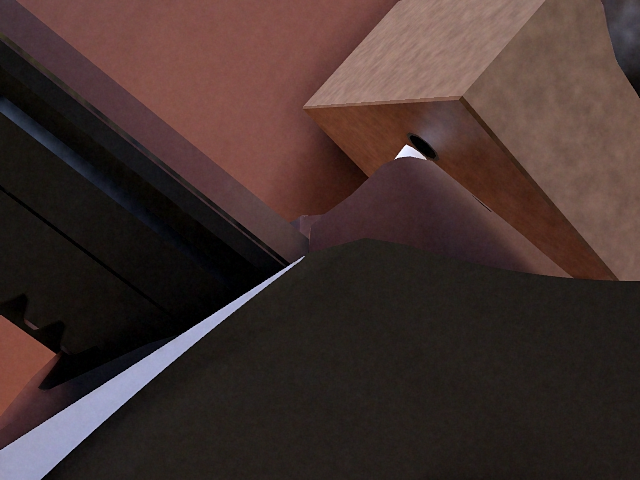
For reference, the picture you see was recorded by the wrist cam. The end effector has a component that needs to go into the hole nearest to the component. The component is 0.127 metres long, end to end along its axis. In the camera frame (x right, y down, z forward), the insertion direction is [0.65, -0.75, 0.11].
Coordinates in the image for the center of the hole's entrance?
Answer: [422, 147]
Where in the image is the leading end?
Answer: [416, 153]
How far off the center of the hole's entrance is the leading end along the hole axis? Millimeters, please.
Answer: 1 mm
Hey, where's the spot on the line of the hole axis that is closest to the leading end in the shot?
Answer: [419, 151]
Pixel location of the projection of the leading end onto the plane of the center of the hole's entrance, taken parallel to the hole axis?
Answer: [420, 149]
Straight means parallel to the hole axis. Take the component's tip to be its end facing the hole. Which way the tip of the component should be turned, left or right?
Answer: It should be turned to the right.
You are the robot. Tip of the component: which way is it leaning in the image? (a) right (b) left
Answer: b
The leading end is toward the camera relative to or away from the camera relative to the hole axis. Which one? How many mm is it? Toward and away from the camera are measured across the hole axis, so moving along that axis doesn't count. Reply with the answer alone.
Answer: Away, 2 mm
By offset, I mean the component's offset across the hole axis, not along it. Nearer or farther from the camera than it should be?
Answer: farther
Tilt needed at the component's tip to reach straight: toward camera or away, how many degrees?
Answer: Away, 5°
